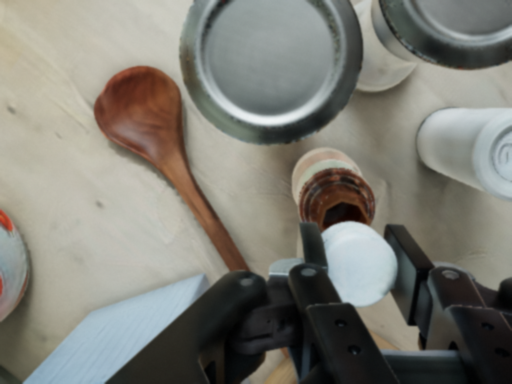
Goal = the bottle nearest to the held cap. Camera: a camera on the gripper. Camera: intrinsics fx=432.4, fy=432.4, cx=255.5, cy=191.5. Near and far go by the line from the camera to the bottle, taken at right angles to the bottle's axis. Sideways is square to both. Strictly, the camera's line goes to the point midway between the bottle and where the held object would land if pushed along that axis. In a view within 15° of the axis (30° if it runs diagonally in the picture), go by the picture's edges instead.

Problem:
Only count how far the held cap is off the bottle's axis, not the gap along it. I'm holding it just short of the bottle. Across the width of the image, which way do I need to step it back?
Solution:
To the right.

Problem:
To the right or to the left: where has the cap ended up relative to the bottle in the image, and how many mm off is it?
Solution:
To the left, 4.0 mm

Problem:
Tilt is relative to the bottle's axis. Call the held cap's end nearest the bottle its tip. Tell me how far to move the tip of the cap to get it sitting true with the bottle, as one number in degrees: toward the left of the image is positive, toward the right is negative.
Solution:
-5°

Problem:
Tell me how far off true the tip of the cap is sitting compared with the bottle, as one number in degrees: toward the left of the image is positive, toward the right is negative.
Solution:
5°

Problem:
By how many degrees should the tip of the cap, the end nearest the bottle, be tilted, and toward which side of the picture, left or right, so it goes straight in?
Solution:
5° to the right

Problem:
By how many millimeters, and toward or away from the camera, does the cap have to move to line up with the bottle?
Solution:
3.3 mm toward the camera.

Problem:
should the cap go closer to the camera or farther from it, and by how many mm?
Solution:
closer to the camera, 3.3 mm
